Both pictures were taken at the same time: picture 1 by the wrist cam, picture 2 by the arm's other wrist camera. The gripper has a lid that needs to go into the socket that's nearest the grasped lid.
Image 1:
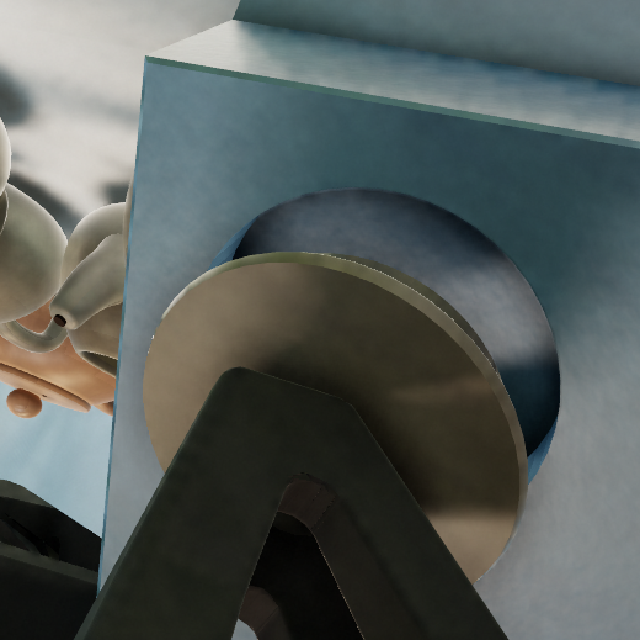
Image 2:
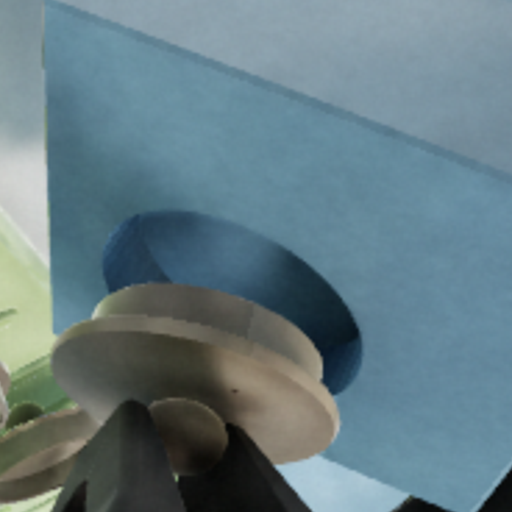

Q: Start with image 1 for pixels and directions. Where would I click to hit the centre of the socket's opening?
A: (365, 373)

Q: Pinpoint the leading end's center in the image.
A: (355, 393)

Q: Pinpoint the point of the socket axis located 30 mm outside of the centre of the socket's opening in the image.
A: (294, 480)

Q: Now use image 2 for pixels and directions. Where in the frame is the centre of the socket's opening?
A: (227, 314)

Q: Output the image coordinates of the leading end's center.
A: (207, 345)

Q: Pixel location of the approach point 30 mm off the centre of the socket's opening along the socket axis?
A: (139, 466)

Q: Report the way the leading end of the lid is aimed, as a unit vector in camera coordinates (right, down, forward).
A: [0.29, -0.72, 0.63]

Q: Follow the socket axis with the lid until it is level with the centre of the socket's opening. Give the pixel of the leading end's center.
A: (226, 312)

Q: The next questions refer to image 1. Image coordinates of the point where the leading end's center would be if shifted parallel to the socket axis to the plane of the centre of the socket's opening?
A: (370, 372)

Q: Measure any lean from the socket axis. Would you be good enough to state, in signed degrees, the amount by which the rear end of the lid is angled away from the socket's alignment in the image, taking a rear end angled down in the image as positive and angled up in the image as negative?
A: +11°

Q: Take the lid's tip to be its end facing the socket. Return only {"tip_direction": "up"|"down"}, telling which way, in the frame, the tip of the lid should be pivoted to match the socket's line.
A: {"tip_direction": "down"}

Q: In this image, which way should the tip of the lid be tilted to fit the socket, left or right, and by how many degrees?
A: Left, 7 degrees

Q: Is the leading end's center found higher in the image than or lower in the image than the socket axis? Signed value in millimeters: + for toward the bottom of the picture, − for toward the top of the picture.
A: -0.2

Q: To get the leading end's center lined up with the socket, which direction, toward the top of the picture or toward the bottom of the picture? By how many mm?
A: 0.2 mm down

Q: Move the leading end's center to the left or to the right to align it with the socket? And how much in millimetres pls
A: 0.5 mm left
